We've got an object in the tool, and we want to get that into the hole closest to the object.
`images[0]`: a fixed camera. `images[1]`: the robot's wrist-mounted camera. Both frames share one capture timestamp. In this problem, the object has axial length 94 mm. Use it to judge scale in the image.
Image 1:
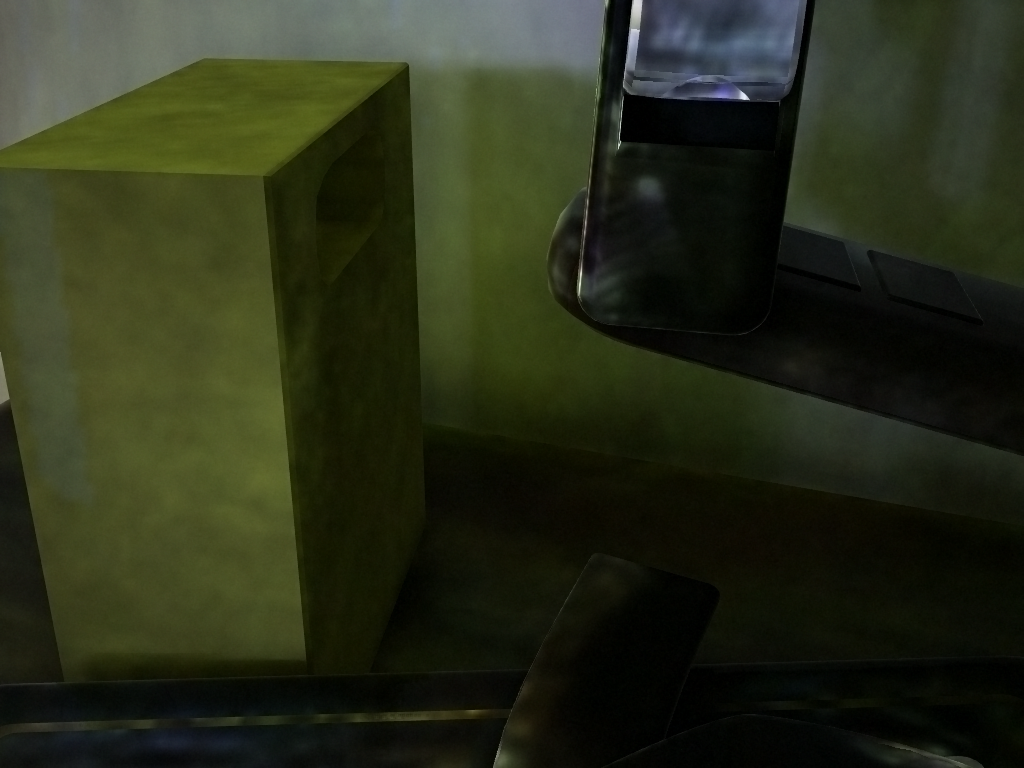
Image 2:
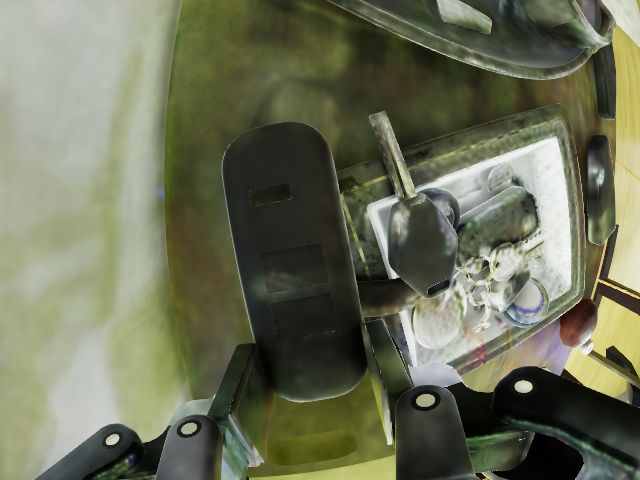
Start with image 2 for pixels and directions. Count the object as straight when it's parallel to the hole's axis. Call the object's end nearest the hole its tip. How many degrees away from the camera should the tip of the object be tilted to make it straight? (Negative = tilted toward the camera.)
14°
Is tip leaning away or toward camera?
toward
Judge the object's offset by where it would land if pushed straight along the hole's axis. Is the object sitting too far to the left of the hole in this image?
No
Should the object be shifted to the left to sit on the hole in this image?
Yes
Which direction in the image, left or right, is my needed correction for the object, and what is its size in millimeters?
Left, 10 mm
